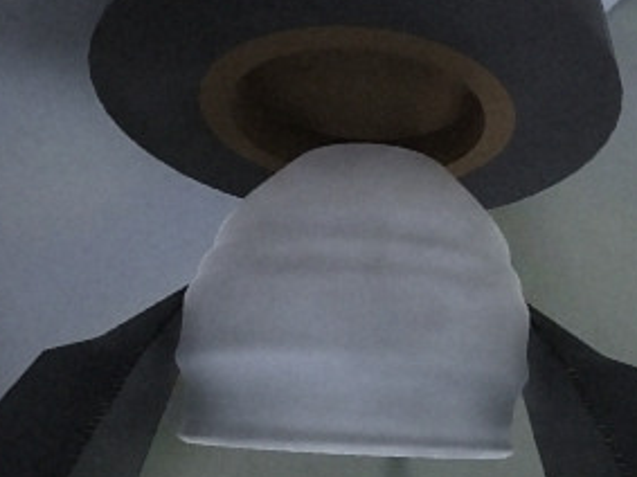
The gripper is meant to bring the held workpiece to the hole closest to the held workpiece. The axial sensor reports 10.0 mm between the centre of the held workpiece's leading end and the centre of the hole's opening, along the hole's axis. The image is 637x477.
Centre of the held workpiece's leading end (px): [371, 169]
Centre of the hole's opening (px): [358, 122]
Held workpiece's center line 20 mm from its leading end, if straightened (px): [361, 272]
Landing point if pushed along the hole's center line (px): [375, 125]
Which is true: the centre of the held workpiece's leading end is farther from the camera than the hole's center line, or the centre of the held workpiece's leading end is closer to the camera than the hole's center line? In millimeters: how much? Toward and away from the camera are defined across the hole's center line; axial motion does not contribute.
1 mm farther
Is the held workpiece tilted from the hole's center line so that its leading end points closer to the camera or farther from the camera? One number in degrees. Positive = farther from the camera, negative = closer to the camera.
-6
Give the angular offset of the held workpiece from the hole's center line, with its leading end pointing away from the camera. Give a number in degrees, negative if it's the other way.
-6
